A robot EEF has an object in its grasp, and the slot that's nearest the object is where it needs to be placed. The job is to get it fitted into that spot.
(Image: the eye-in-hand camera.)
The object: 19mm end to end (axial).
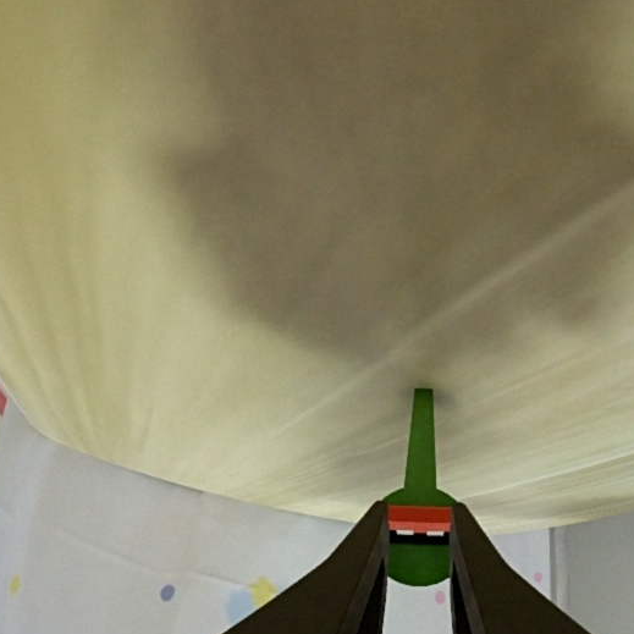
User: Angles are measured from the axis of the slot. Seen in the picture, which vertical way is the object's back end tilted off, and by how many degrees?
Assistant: Up, 10°

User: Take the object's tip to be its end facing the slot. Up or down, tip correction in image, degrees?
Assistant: Up 10°
